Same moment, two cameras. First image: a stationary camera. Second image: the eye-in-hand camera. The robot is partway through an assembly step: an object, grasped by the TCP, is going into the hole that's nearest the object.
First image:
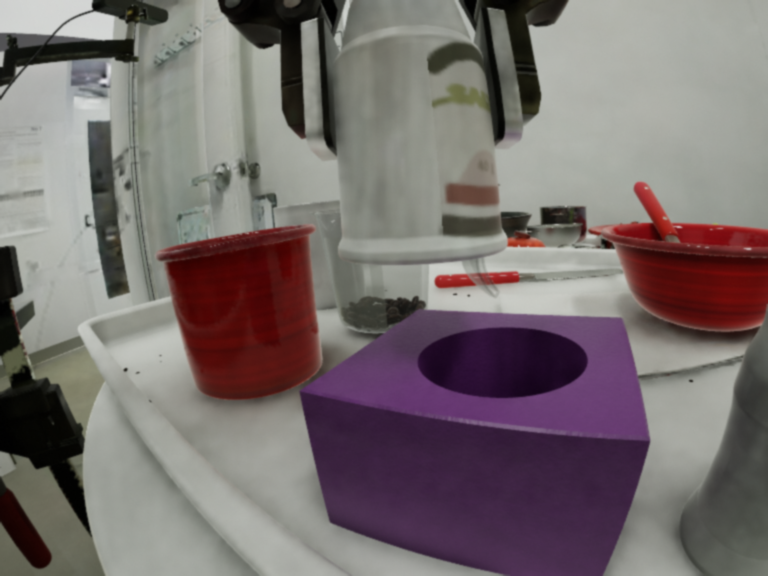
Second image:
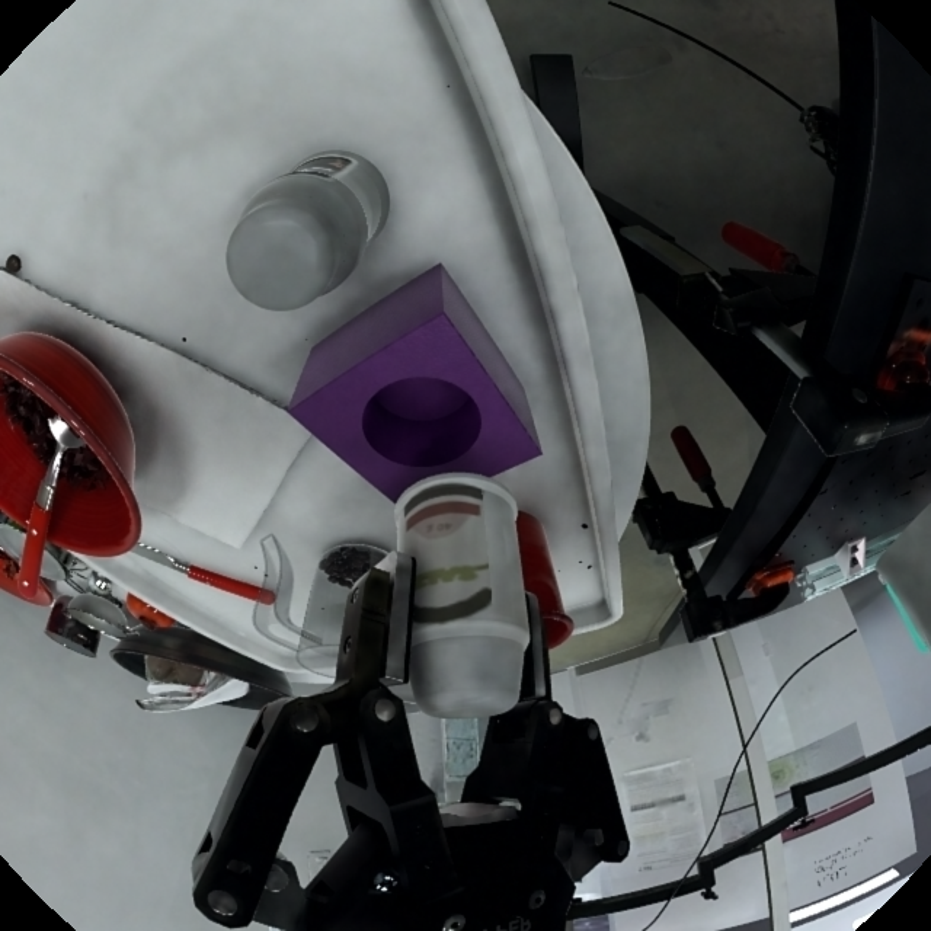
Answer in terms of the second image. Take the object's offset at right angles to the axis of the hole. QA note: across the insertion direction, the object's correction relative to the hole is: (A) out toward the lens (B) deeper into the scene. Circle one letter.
A

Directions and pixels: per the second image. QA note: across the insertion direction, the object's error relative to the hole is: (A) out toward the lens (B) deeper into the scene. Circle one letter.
B

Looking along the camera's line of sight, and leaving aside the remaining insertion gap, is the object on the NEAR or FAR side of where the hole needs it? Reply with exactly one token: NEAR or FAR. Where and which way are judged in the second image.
FAR

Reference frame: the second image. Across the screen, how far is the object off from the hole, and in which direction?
12 mm to the right

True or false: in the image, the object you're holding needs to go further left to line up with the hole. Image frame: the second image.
True
